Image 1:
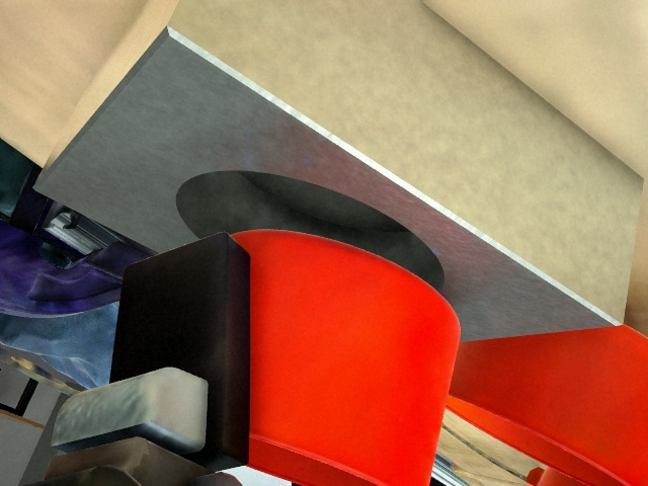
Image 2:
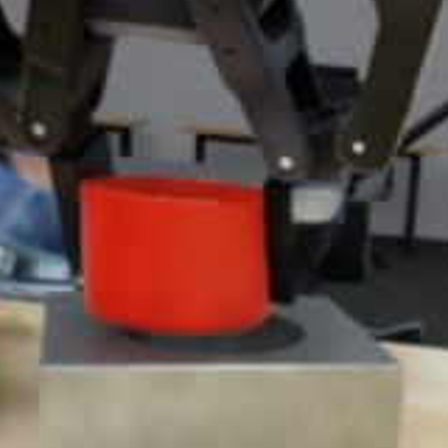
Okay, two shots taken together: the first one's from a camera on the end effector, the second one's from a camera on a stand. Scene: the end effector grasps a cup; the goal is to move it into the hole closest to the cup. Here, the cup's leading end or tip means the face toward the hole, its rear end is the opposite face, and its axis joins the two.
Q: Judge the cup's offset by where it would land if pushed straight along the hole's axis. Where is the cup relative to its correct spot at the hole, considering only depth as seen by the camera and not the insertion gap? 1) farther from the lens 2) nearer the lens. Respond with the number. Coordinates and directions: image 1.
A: 1
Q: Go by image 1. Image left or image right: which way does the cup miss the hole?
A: Image right
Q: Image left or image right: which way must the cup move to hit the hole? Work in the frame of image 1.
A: Image left
